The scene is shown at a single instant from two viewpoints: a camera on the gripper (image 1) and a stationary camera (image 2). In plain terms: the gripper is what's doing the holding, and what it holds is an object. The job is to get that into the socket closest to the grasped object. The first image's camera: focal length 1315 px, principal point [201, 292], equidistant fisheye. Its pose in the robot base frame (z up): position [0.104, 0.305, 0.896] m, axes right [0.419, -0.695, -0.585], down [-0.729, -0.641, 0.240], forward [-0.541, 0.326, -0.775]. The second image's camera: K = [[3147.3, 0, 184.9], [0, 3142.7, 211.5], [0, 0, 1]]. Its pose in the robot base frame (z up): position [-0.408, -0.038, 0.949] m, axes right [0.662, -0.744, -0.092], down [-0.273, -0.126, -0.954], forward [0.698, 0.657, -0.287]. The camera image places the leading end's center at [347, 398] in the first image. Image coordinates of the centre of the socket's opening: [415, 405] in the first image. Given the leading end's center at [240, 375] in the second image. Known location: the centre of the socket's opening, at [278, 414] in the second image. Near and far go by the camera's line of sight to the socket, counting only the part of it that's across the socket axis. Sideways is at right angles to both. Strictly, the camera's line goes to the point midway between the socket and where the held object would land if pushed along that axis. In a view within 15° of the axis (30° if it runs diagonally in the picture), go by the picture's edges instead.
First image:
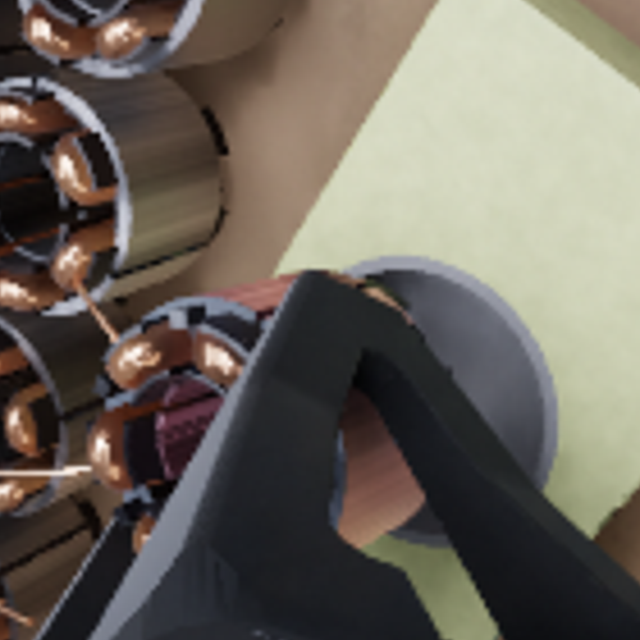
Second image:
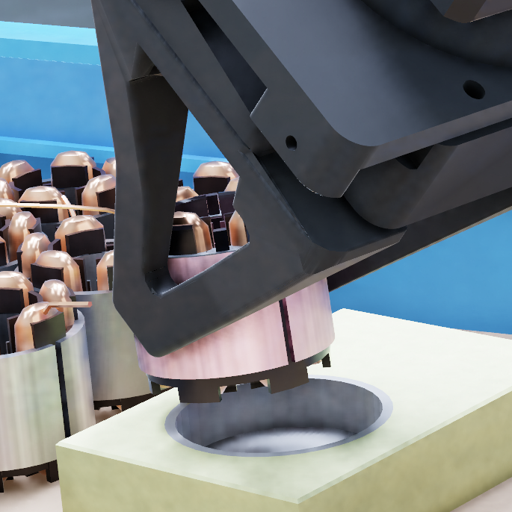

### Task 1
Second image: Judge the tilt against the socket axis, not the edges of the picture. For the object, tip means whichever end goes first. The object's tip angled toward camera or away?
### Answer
toward
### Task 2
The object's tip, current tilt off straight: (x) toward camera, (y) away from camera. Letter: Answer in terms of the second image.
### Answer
x
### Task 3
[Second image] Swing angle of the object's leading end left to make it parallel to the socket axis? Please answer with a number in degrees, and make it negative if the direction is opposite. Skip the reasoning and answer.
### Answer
3.5
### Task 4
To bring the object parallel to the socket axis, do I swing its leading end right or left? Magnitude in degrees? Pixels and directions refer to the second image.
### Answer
Left, 3.5 deg
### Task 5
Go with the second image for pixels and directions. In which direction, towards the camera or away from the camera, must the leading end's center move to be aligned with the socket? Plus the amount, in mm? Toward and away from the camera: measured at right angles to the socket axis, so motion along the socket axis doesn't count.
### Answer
Towards, 3.2 mm
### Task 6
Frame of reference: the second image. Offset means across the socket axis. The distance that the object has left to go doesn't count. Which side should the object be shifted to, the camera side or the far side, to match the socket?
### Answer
The camera side, 3.2 mm.
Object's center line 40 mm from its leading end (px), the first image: [151, 474]
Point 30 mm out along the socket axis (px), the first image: [303, 482]
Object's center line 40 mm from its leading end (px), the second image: [208, 170]
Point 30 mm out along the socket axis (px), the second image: [265, 263]
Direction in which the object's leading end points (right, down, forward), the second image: [0.15, 0.97, 0.20]
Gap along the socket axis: 7.2 mm
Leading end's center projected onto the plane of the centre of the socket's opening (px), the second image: [244, 411]
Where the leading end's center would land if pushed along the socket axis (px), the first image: [372, 383]
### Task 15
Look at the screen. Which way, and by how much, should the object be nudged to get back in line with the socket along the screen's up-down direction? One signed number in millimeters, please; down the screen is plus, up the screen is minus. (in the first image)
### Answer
+6.0 mm
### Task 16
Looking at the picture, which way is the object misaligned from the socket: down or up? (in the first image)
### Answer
Up
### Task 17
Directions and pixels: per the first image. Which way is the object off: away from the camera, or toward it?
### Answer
away
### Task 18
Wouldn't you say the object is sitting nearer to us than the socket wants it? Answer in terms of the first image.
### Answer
No
